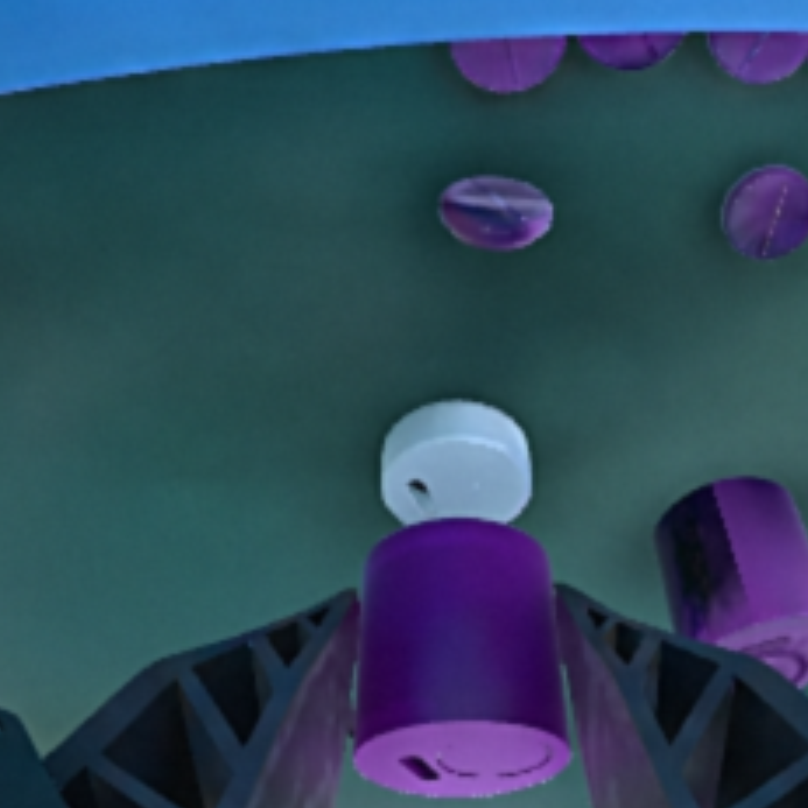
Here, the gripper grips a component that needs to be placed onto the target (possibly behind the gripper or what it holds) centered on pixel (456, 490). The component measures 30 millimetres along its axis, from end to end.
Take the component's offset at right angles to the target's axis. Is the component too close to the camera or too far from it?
Too far
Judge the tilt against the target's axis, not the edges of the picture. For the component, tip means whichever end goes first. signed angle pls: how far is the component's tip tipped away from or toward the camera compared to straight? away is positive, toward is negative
-4°
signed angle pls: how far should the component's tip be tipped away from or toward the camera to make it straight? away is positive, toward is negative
+4°
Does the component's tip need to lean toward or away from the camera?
It needs to lean away from the camera.
